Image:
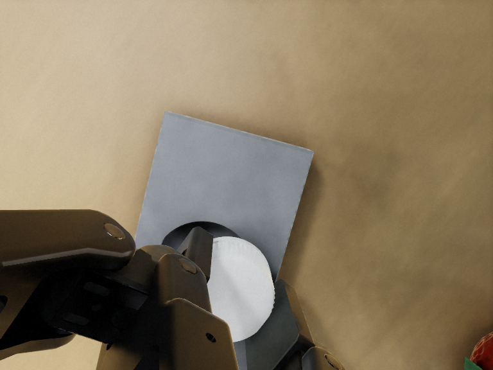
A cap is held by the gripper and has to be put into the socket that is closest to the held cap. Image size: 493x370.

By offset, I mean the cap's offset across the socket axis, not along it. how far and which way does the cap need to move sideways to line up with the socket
9 mm left
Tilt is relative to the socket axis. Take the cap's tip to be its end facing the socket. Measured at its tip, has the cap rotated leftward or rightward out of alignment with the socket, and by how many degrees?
Leftward, 5°
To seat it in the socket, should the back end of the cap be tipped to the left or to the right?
left
